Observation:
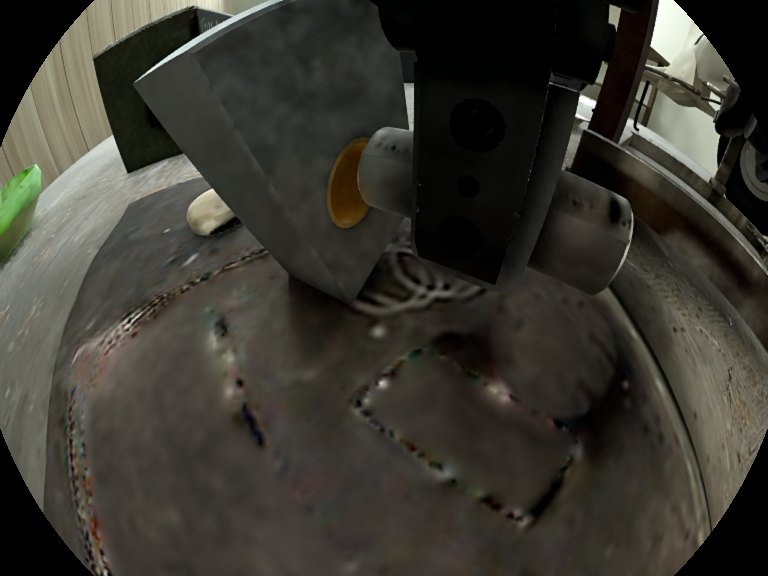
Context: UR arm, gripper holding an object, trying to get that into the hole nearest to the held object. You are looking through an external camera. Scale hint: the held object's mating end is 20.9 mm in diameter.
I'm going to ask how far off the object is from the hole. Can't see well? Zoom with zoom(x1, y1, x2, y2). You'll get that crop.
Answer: zoom(270, 40, 670, 440)
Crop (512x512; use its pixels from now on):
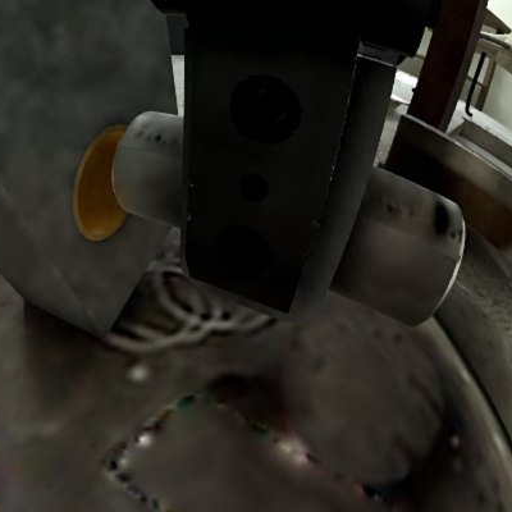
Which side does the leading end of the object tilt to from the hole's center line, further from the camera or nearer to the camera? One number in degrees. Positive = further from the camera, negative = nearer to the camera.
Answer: +1
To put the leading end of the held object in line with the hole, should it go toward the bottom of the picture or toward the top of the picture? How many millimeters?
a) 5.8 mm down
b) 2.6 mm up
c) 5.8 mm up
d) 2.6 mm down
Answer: a
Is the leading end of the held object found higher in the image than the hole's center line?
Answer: yes
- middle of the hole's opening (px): (111, 183)
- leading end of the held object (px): (138, 161)
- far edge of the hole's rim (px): (135, 188)
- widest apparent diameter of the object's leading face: 103 px
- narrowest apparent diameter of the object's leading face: 51 px
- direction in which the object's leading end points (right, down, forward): [-0.86, -0.38, 0.34]
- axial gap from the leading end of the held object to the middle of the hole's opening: 4.6 mm
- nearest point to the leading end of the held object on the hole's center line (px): (130, 188)
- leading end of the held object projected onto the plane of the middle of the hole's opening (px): (119, 156)
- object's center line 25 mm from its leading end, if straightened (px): (261, 197)
